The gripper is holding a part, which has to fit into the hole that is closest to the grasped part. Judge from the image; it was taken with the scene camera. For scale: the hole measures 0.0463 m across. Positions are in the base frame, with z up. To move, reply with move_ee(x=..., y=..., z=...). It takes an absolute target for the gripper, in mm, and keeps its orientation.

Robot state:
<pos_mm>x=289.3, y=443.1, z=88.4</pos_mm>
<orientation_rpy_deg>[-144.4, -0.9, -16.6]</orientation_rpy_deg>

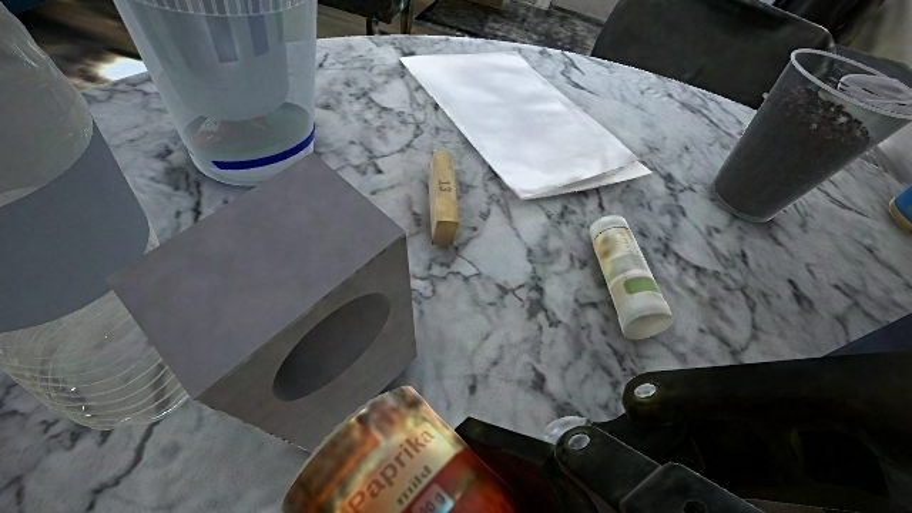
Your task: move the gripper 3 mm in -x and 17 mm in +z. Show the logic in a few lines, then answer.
Now at x=289.3, y=443.1, z=88.4
Move by x=-3.0, y=0.0, z=17.0
x: 289.3 - 3.0 = 286.3
y: 443.1 + 0.0 = 443.1
z: 88.4 + 17.0 = 105.4
Final answer: move_ee(x=286.3, y=443.1, z=105.4)
